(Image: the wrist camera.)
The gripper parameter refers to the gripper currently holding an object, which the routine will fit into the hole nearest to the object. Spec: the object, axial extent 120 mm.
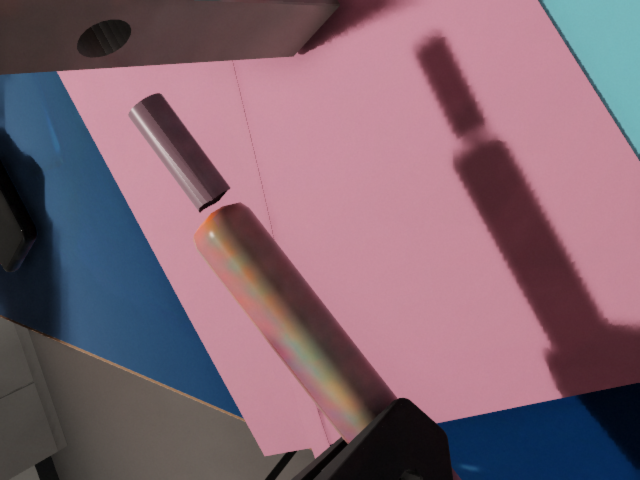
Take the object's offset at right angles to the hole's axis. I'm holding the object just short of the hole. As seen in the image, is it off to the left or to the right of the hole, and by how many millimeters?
To the right, 0.7 mm
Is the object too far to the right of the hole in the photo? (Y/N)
Y
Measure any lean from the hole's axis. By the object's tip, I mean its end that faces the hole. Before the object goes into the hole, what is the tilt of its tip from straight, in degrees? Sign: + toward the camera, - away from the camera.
+5°
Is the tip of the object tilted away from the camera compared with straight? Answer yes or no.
no
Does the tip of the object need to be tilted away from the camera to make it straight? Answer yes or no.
yes
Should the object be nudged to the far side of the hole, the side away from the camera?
No
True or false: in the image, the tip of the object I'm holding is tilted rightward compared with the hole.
False
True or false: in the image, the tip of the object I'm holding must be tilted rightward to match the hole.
True
